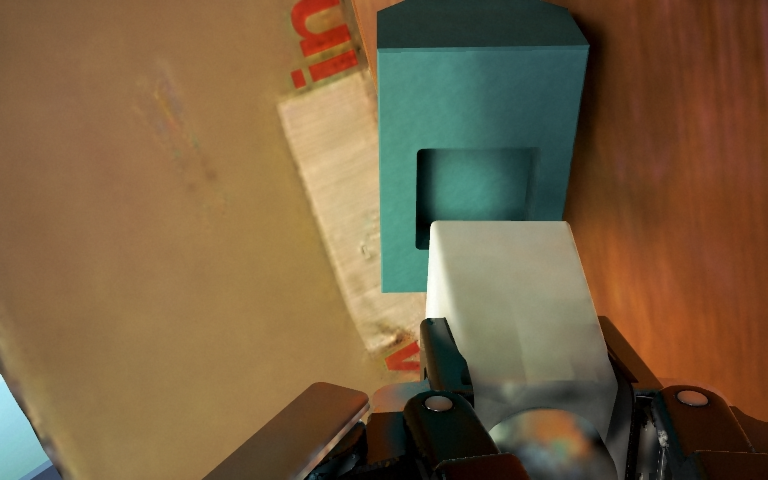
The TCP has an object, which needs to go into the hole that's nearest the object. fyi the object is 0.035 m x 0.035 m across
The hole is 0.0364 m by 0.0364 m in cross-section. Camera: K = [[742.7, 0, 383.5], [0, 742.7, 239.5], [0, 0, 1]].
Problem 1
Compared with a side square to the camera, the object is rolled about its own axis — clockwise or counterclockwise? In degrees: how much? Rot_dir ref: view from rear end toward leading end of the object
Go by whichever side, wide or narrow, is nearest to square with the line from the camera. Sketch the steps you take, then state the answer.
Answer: Across its leading end, its midline runs from [427, 276] to [560, 277]
Square to the camera, that would run from [429, 292] to [559, 260]
So it's rolled about 17° clockwise
Answer: clockwise, 17°
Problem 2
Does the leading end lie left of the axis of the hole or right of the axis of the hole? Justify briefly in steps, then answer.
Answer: Leading end at [493, 276], hole at [476, 200]
Gap along the axis ≈ 37.2 mm
Pushed straight in, it lands at [477, 200]
Its miss has a component of 2.0 px right
Scale that way ≈ 3.32 px/mm
Offset = 2.0 / 3.32 = 0.6 mm
Answer: right
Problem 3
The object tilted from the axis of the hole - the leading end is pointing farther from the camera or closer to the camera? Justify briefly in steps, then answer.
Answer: Leading end at [493, 276]
50 mm back along its center line: [528, 413]
If it were straight, that would be at [524, 426]
The difference has a component of 12.2 px closer to the camera
At about 3.19 px/mm, that's 12.2 / 3.19 = 3.8 mm
Its rear end leans asin(3.8 / 50) = 4° that way, so its leading end points farther from the camera
Answer: farther
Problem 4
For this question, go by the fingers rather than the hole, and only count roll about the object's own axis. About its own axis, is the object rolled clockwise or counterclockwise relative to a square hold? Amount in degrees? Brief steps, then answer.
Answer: Across its leading end, its midline runs from [427, 276] to [560, 277]
Square in the fingers, that would run from [427, 277] to [560, 275]
So it's rolled about 1° clockwise
Answer: clockwise, 1°
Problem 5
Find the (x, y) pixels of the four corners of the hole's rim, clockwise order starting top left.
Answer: [416, 148], [542, 146], [529, 248], [415, 249]
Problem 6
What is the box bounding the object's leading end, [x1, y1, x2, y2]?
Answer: [424, 218, 569, 329]
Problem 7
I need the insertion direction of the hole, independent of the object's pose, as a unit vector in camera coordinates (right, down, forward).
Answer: [-0.01, -0.58, 0.81]
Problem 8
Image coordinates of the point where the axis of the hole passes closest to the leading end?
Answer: [491, 277]
